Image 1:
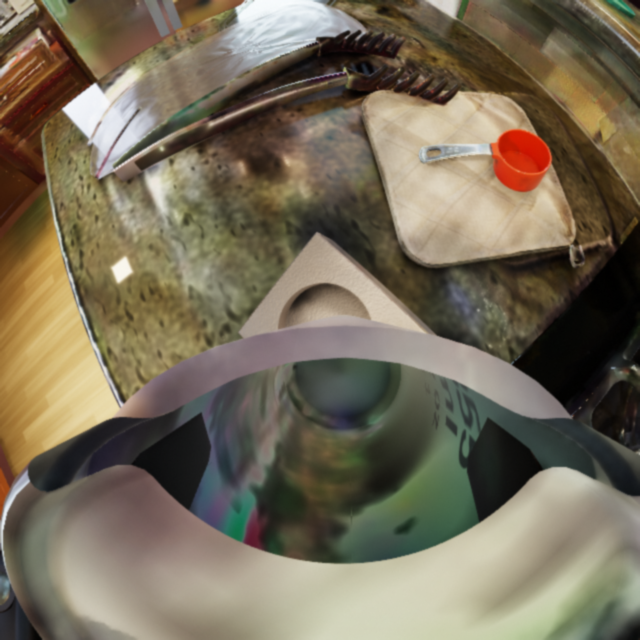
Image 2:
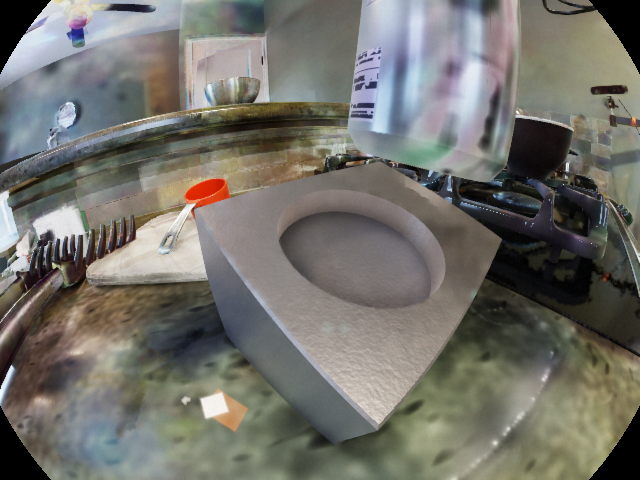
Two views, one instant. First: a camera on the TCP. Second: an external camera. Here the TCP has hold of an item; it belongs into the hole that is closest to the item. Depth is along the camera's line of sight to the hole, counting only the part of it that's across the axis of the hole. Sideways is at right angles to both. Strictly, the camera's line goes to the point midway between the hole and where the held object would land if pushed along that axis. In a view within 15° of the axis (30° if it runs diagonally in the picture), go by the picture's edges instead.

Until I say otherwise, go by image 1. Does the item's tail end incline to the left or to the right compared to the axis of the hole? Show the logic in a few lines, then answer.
Leading end at [342, 371]
50 mm back along its center line: [342, 396]
If it were straight, that would be at [310, 405]
The difference has a component of 31.2 px to the right
At about 2.68 px/mm, that's 31.2 / 2.68 = 11.6 mm
Its tail end leans asin(11.6 / 50) = 13° that way, so its leading end points to the left
Final answer: right

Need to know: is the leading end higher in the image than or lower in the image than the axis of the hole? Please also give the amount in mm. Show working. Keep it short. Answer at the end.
Leading end at [342, 371], hole at [323, 333]
Gap along the axis ≈ 23.8 mm
Pushed straight in, it lands at [352, 361]
Its miss has a component of 26.7 px toward the bottom of the picture
Scale that way ≈ 1.7 px/mm
Offset = 26.7 / 1.7 = 15.7 mm
Final answer: 15.7 mm lower

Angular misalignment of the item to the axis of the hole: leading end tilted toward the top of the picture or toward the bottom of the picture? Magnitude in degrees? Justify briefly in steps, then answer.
Leading end at [342, 371]
50 mm back along its center line: [342, 396]
If it were straight, that would be at [310, 405]
The difference has a component of 10.7 px toward the top of the picture
At about 2.58 px/mm, that's 10.7 / 2.58 = 4.1 mm
Its tail end leans asin(4.1 / 50) = 5° that way, so its leading end points toward the bottom of the picture
Final answer: 5° down
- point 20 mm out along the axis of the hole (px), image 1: [312, 338]
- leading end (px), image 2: [423, 162]
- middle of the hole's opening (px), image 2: [366, 234]
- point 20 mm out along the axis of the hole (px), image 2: [385, 181]
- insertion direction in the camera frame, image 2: [-0.17, 0.75, 0.64]
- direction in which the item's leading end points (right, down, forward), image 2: [-0.11, 0.89, 0.44]
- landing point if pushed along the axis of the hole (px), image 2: [402, 215]

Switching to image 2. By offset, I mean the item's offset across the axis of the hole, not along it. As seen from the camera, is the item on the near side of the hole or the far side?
far

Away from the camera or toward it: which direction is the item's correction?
Toward the camera.
